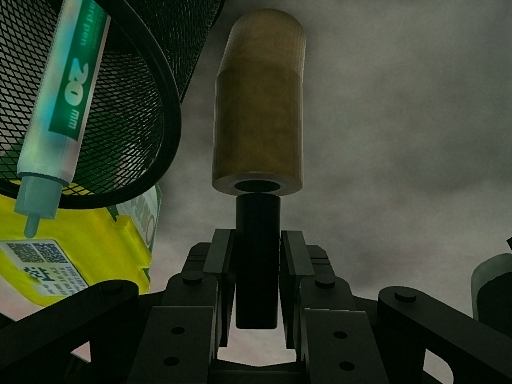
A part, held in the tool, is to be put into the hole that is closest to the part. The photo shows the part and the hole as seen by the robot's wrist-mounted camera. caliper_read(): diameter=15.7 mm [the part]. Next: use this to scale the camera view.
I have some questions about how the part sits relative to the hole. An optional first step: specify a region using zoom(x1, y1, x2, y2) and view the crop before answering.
zoom(120, 104, 400, 384)
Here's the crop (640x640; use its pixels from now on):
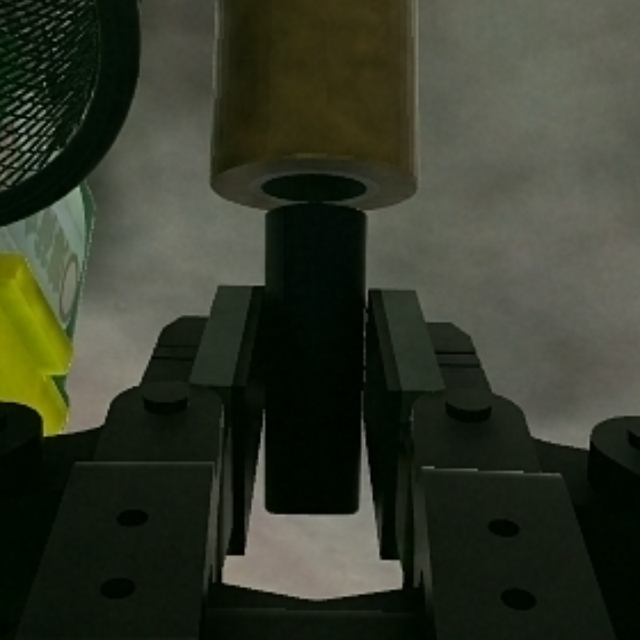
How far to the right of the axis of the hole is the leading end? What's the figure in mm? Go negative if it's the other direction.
0.4
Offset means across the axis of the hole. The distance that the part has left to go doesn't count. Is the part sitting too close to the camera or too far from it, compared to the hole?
Too close
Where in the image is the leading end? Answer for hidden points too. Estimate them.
(316, 215)
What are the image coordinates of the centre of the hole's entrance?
(314, 188)
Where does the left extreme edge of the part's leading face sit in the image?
(264, 215)
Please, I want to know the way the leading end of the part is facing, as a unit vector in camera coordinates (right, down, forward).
[0.02, -0.97, 0.26]
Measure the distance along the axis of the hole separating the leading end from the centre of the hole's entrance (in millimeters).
7.0 mm
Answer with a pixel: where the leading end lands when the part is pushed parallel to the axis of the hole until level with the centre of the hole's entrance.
(316, 171)
